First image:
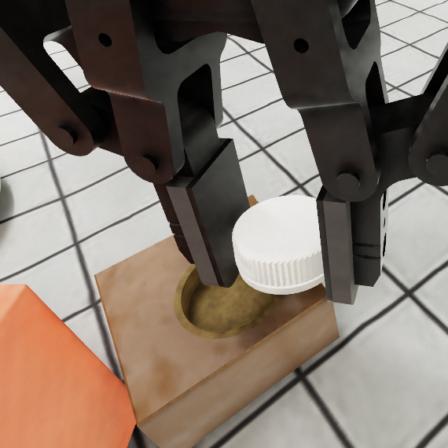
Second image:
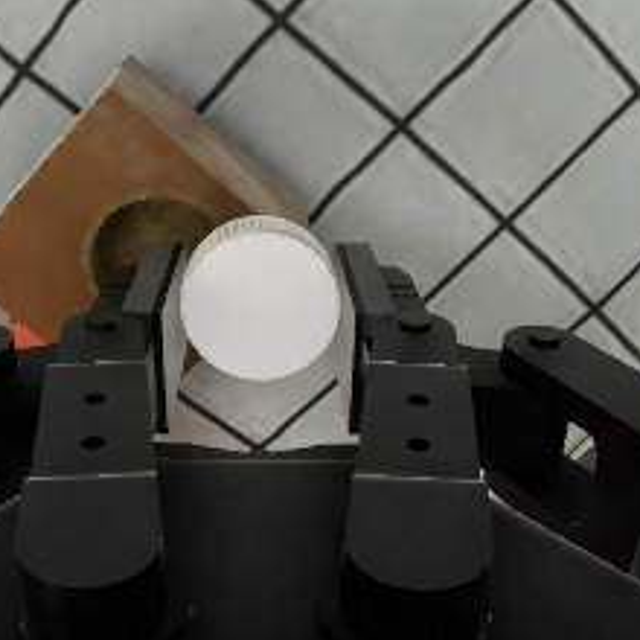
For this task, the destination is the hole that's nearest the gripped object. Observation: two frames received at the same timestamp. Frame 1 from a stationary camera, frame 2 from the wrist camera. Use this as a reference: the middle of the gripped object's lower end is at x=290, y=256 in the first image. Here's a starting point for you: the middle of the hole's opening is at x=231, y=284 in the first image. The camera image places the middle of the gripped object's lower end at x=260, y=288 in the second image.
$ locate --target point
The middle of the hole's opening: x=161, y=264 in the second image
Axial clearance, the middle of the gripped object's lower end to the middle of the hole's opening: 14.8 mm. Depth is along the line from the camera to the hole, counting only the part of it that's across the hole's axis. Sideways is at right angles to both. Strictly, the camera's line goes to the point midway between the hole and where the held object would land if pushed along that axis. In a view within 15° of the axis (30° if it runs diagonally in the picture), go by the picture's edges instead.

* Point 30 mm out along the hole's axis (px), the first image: x=203, y=221
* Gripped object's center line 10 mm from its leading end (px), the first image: x=286, y=228
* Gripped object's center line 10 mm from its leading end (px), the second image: x=260, y=304
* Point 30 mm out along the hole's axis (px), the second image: x=142, y=340
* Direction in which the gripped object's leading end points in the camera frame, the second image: [0.00, -0.20, 0.98]
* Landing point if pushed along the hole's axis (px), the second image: x=260, y=254
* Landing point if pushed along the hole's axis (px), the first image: x=297, y=285

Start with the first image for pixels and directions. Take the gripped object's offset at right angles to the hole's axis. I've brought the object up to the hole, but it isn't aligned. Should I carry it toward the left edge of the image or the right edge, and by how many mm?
The left edge, 19 mm

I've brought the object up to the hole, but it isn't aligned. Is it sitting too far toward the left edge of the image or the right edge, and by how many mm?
The right edge, 19 mm

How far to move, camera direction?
10 mm away from the camera.

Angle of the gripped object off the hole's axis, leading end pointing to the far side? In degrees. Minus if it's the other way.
-9

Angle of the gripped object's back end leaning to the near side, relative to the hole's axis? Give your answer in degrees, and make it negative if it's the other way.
-9

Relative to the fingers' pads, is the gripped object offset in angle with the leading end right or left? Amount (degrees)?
0°

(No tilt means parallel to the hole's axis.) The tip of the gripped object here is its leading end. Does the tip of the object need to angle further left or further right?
Further right

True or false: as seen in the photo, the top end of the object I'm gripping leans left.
False

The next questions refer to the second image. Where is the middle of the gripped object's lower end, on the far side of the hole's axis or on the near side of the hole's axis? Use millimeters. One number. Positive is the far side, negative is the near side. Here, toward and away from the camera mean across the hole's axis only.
-6

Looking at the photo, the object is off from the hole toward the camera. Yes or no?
Yes
